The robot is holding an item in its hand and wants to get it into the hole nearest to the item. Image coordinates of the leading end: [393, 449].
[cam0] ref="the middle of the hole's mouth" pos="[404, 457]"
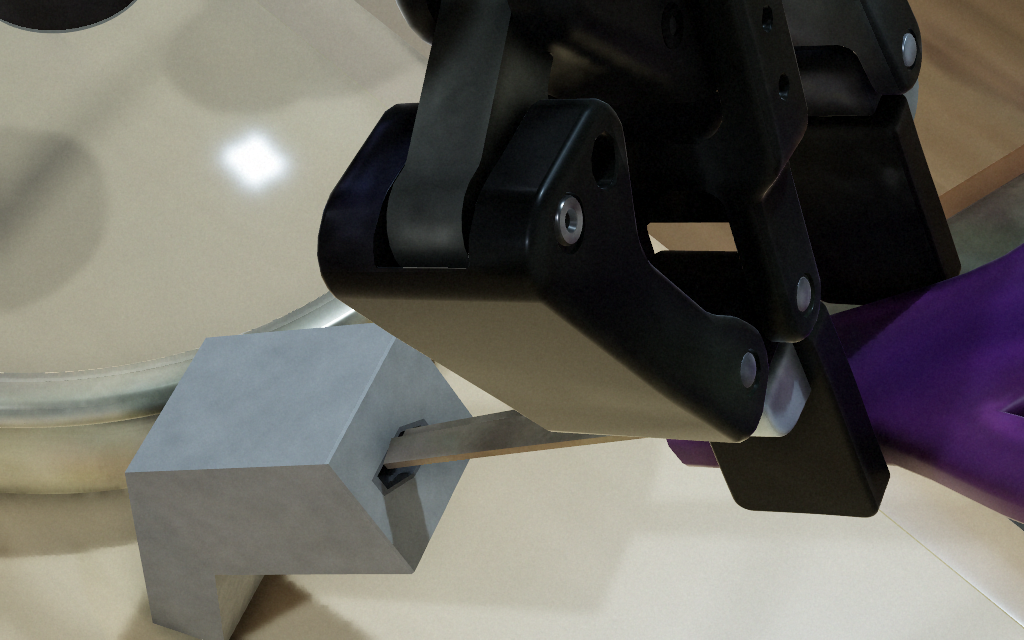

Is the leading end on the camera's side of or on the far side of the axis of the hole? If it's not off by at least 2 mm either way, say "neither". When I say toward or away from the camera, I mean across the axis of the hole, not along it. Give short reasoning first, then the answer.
Leading end at [393, 449], hole at [404, 457]
Gap along the axis ≈ 0.5 mm
Pushed straight in, it lands at [390, 449]
Its miss has a component of 13.6 px towards the camera
Scale that way ≈ 3.66 px/mm
Offset = 13.6 / 3.66 = 3.7 mm
Final answer: camera's side
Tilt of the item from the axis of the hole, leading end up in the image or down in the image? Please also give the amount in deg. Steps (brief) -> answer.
Leading end at [393, 449]
50 mm back along its center line: [623, 413]
If it were straight, that would be at [635, 438]
The difference has a component of 26.0 px up in the image
At about 6.29 px/mm, that's 26.0 / 6.29 = 4.1 mm
Its tail end leans asin(4.1 / 50) = 5° that way, so its leading end points down in the image
Final answer: down, 5 degrees
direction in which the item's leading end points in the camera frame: [-0.76, 0.15, 0.63]
